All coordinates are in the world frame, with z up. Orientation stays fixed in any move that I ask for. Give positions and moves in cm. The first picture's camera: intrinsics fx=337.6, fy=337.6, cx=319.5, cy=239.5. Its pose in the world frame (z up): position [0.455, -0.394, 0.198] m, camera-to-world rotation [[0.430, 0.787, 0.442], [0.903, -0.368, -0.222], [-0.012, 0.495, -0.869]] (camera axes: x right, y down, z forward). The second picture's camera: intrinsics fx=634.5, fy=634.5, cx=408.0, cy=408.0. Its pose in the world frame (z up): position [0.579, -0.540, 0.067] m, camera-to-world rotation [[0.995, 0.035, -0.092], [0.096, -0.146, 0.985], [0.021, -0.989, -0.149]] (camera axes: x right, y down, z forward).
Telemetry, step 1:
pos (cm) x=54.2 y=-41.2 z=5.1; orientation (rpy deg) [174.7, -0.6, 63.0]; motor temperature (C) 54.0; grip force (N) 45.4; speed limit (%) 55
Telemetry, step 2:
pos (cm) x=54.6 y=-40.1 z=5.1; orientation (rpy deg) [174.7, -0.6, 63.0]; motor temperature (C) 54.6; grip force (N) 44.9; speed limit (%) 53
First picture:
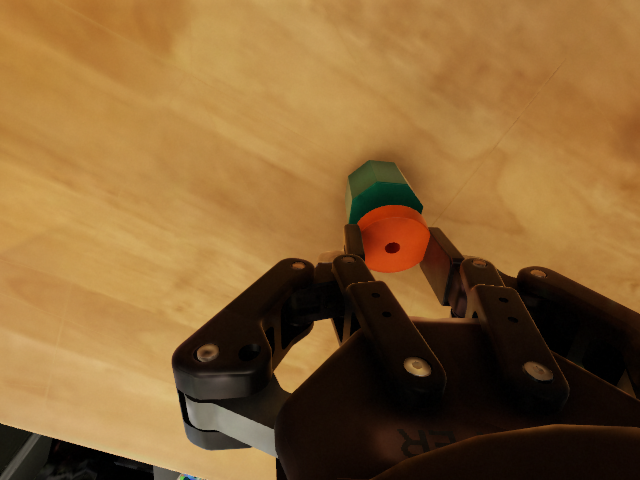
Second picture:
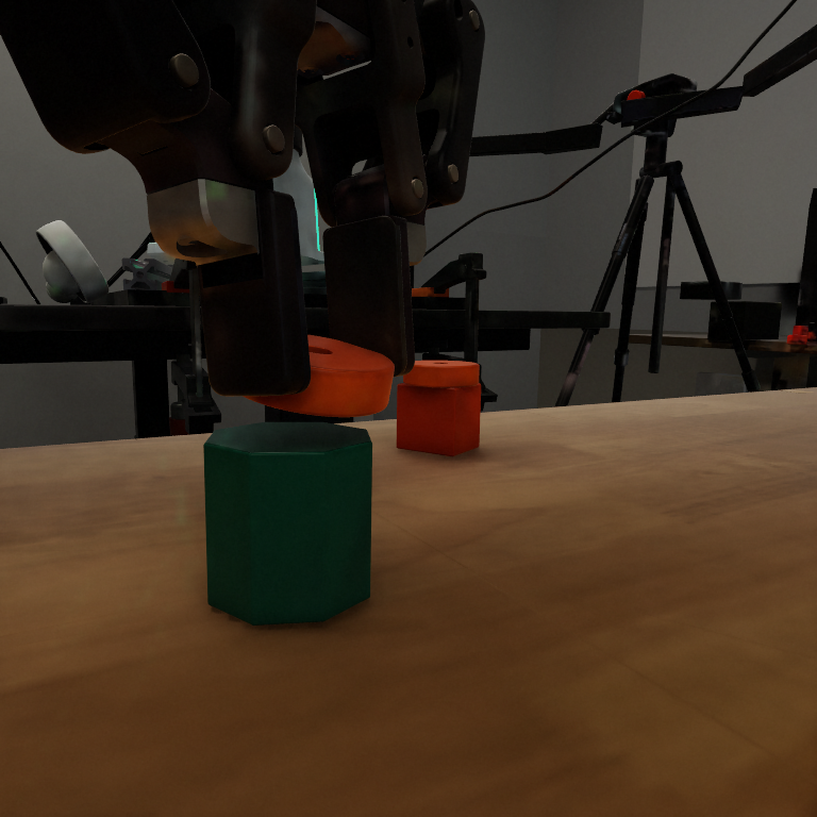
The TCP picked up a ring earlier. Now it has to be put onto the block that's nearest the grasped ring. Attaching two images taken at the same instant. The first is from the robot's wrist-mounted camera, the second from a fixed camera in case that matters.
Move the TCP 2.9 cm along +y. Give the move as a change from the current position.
x=0.0 y=2.9 z=0.0
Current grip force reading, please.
44.9 N
